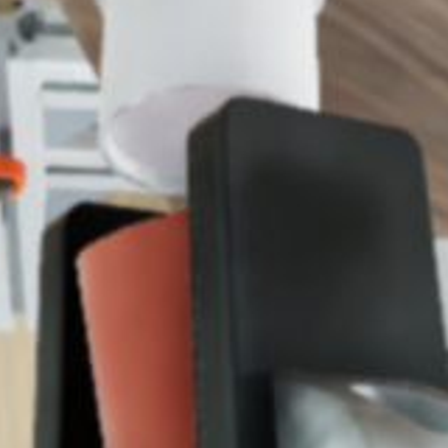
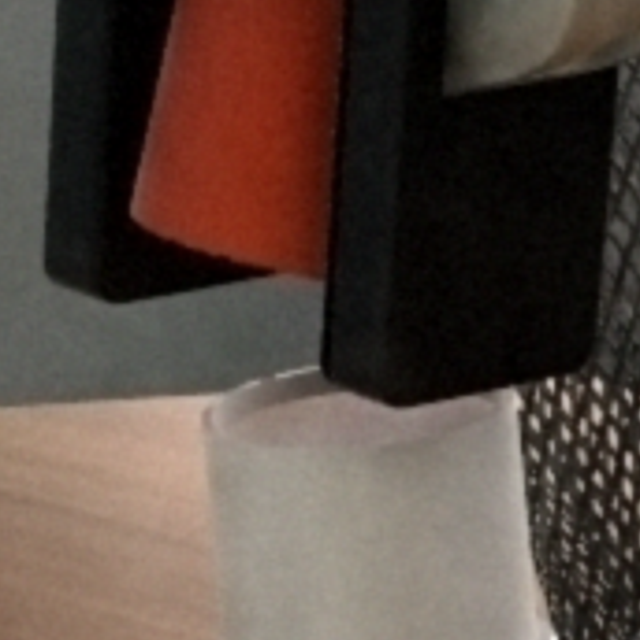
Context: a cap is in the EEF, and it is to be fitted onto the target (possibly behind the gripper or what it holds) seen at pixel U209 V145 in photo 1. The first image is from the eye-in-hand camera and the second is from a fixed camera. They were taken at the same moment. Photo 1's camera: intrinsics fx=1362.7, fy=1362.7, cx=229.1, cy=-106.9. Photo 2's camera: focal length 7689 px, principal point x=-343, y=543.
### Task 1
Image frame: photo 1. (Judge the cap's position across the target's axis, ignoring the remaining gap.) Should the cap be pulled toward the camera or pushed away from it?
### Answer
pushed
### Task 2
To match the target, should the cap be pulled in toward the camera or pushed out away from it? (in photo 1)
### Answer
Pushed out
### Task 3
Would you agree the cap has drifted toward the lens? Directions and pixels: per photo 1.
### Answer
Yes
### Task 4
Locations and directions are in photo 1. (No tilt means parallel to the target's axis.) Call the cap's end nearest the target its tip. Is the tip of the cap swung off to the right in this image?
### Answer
No.
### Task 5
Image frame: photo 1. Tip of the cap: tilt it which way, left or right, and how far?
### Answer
10.4° to the right
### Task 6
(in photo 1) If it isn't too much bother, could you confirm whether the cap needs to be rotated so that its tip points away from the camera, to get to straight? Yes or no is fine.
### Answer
Yes
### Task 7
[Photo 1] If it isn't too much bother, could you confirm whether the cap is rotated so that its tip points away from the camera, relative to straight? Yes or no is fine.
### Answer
No
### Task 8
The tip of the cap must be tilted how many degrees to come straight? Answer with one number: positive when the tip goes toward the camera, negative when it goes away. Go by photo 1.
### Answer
-14.9°
